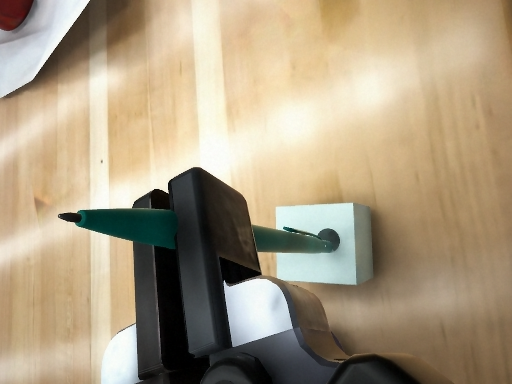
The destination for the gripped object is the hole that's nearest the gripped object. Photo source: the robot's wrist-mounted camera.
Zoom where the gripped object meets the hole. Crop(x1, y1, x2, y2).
crop(270, 190, 370, 290)
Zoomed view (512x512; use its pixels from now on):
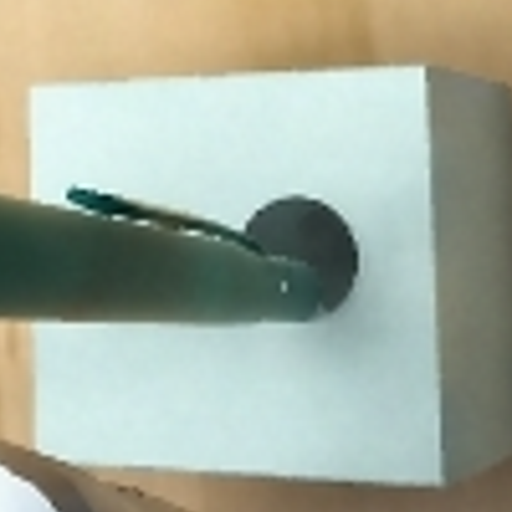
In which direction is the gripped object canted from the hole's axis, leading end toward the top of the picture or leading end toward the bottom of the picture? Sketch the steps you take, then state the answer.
Leading end at (293, 291)
50 mm back along its center line: (113, 268)
If it were straight, that would be at (74, 315)
The difference has a component of 43.3 px toward the top of the picture
At about 13.63 px/mm, that's 43.3 / 13.63 = 3.2 mm
Its back end leans asin(3.2 / 50) = 4° that way, so its leading end points toward the bottom of the picture
=> Down
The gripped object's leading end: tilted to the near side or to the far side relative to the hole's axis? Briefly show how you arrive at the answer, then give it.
If it were straight, the gripped object would be seen about 19° from end-on
It's seen about 15° from end-on
Its back end leans 19 - 15 = 4° to the near side, so its leading end points to the far side
=> Far side
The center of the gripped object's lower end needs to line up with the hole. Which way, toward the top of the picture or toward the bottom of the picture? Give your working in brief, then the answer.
Leading end at (293, 291), hole at (296, 259)
Gap along the axis ≈ 1.8 mm
Pushed straight in, it lands at (299, 291)
Its miss has a component of 32.1 px toward the bottom of the picture
Scale that way ≈ 10.26 px/mm
Offset = 32.1 / 10.26 = 3.1 mm
=> Up
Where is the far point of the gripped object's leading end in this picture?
(264, 293)
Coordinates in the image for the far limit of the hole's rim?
(237, 264)
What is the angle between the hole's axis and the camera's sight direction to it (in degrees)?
19
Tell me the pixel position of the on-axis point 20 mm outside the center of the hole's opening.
(223, 263)
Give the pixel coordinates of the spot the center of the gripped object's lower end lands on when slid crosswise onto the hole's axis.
(291, 259)
